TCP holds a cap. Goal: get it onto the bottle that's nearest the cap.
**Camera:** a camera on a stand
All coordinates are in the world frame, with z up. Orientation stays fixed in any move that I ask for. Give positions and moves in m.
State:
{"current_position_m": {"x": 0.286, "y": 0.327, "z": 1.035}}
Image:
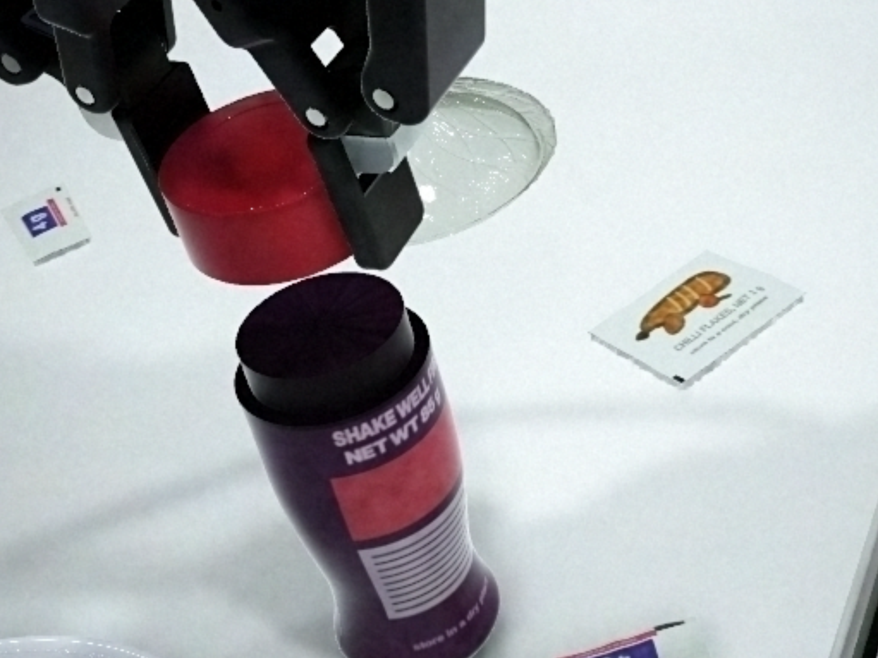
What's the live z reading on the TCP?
1.035 m
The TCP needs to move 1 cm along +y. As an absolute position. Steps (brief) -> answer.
Now at {"x": 0.286, "y": 0.327, "z": 1.035}
Move by {"x": 0.000, "y": 0.010, "z": 0.000}
x: 0.286 + 0.000 = 0.286
y: 0.327 + 0.010 = 0.337
z: 1.035 + 0.000 = 1.035
Answer: {"x": 0.286, "y": 0.337, "z": 1.035}
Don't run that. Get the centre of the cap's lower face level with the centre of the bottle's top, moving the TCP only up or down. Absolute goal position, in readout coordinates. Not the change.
{"x": 0.286, "y": 0.327, "z": 1.002}
